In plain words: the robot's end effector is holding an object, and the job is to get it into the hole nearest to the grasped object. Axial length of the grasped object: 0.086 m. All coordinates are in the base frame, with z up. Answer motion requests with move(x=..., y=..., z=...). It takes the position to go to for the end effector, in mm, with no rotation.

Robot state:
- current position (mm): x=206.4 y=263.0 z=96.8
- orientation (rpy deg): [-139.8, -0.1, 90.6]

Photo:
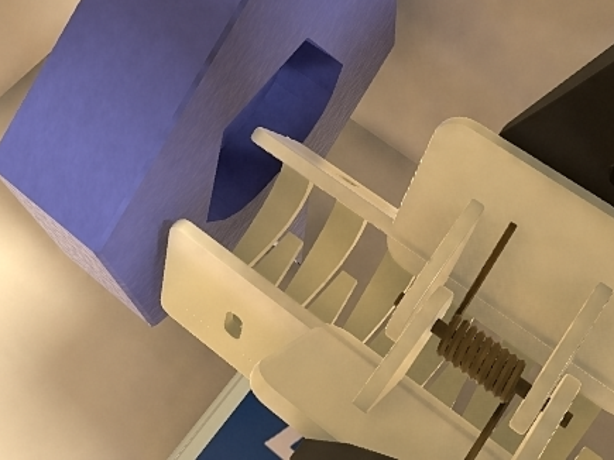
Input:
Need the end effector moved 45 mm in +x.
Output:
move(x=251.4, y=263.0, z=96.8)
